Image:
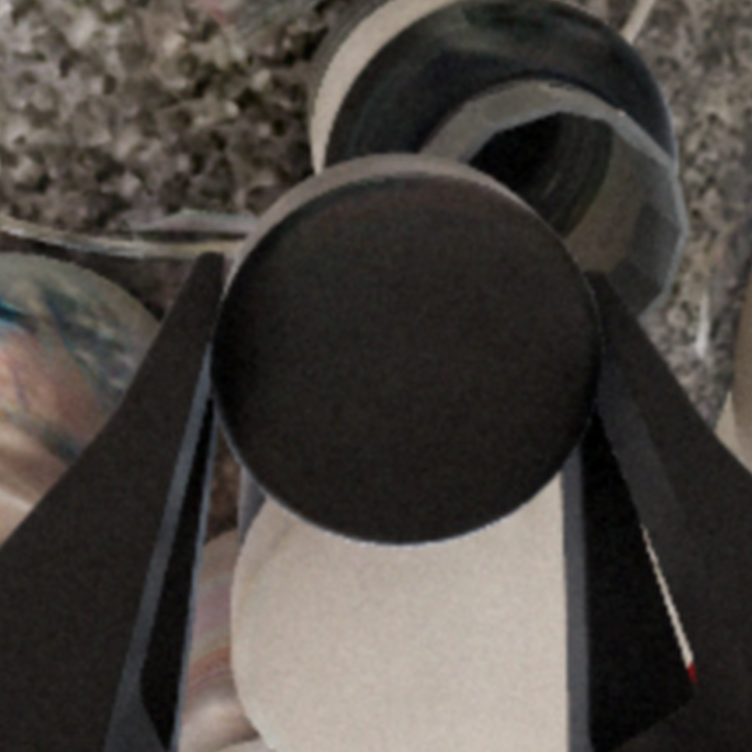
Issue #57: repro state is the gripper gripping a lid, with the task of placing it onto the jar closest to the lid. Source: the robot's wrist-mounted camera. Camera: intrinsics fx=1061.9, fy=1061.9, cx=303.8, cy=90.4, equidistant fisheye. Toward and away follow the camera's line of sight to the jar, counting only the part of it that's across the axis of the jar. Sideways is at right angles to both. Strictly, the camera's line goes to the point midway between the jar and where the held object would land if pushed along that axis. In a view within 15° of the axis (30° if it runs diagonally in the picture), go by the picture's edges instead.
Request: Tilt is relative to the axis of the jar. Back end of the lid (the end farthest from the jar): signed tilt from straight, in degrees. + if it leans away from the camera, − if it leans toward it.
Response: -6°
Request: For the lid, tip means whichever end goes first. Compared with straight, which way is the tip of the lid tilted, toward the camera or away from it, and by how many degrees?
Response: Away from the camera, 6°
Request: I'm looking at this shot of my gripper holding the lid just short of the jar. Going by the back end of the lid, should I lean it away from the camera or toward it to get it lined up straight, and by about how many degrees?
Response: Away from the camera, 6°
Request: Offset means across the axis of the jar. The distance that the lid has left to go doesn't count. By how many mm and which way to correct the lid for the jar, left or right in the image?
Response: 25.3 mm right
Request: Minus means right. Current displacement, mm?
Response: 25.3 mm
